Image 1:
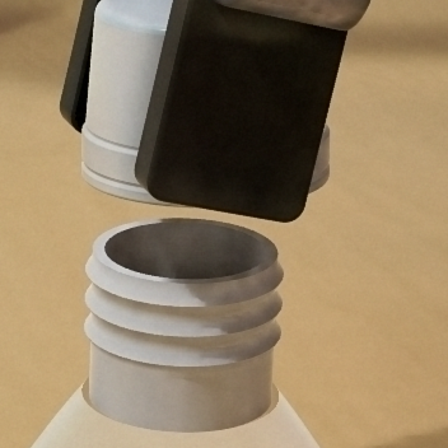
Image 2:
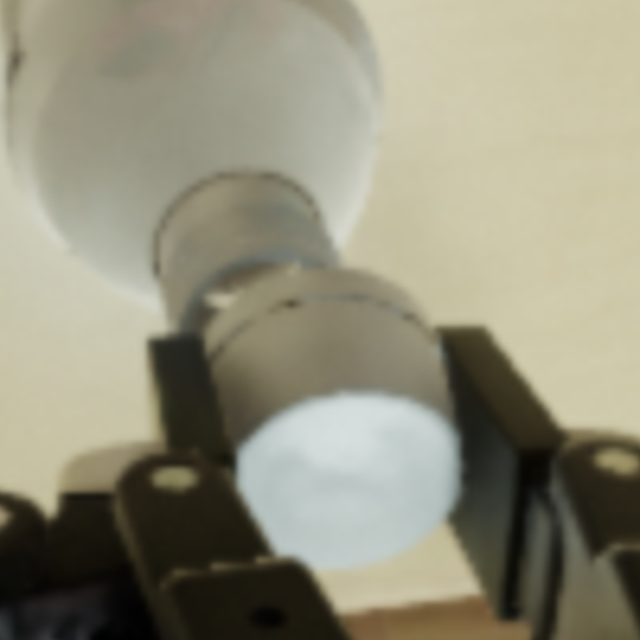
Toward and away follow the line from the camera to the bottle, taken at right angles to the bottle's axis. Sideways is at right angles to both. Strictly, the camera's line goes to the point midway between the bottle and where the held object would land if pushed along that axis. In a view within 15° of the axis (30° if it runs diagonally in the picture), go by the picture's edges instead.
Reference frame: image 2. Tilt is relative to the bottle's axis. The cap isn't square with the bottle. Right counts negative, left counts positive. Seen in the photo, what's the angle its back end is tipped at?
4°
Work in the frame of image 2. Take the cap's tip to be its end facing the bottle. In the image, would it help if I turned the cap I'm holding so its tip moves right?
No
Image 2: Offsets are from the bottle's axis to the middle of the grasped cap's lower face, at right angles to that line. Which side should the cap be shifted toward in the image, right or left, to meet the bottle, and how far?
Left, 4 mm
